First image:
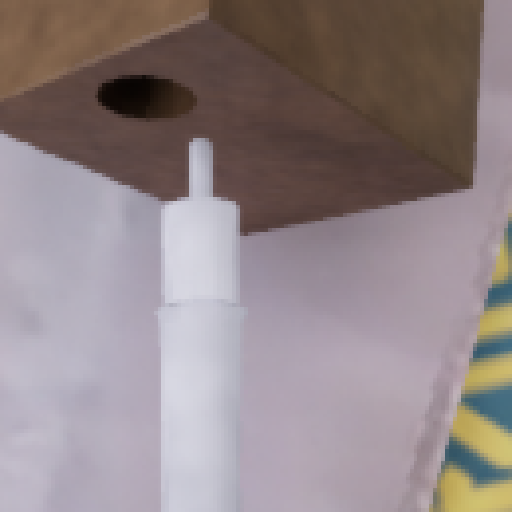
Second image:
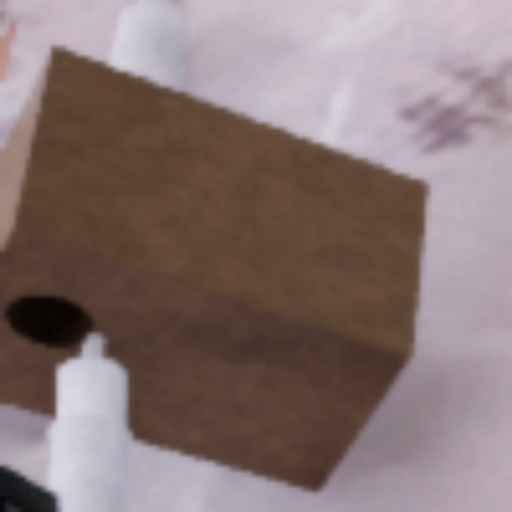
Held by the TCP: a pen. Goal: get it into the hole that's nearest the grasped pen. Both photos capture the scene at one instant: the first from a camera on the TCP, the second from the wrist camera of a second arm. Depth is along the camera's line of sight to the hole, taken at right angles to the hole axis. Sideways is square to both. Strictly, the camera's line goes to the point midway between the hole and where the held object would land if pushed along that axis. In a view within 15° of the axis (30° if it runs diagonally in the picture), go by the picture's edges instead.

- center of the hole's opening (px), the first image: (146, 98)
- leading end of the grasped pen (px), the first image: (200, 137)
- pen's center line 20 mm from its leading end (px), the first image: (201, 301)
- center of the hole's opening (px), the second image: (50, 321)
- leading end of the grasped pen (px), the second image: (94, 335)
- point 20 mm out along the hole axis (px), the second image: (31, 412)
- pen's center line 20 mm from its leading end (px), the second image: (90, 431)
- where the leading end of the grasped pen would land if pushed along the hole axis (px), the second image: (97, 319)
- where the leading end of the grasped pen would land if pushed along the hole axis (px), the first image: (201, 107)
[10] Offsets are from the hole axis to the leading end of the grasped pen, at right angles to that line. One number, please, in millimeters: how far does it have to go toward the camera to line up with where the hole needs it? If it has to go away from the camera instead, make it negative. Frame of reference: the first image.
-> +1.5 mm
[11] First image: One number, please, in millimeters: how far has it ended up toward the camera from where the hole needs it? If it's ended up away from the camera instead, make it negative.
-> -1.5 mm
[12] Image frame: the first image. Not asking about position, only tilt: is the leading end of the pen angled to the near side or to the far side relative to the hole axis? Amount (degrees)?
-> 4° to the near side
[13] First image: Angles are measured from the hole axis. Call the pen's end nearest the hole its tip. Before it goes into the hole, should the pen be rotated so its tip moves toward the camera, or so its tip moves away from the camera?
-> It should be rotated so its tip moves away from the camera.
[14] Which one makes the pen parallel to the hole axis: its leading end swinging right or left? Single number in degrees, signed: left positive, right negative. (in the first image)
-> -3
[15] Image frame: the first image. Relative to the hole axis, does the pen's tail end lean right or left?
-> right
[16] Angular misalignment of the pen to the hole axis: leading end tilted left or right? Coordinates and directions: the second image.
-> left
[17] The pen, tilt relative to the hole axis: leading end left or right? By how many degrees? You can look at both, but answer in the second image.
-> 5° left
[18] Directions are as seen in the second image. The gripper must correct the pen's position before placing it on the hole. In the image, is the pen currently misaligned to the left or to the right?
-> To the right
